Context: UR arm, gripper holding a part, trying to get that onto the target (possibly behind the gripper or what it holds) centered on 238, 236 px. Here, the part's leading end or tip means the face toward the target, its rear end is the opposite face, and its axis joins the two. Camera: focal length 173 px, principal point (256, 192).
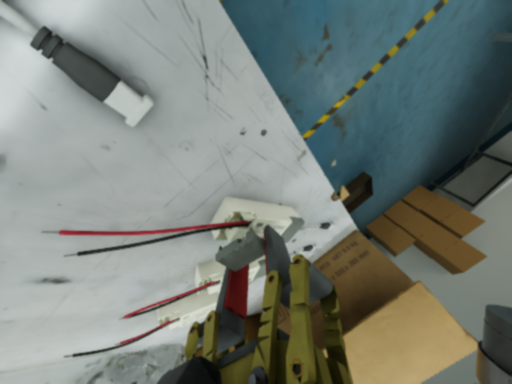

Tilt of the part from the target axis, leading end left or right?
right
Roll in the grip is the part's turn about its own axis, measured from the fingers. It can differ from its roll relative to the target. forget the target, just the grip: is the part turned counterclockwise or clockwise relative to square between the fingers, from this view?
clockwise
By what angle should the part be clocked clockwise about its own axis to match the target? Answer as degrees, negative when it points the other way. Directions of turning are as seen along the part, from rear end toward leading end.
-25.3
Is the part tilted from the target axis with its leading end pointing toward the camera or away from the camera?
away
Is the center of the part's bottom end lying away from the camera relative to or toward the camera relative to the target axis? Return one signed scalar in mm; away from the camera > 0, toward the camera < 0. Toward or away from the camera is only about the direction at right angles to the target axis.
-2.5
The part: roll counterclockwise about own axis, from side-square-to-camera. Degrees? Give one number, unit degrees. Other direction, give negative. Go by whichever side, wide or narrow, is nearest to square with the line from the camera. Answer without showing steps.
31.3
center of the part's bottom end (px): (241, 241)
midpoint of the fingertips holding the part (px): (255, 247)
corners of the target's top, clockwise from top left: (238, 229), (248, 229), (239, 242), (228, 243)
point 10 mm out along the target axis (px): (242, 244)
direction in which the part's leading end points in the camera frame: [-0.18, -0.57, 0.80]
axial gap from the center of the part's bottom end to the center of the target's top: 8.2 mm
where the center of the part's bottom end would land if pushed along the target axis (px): (238, 234)
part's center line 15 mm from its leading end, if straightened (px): (248, 255)
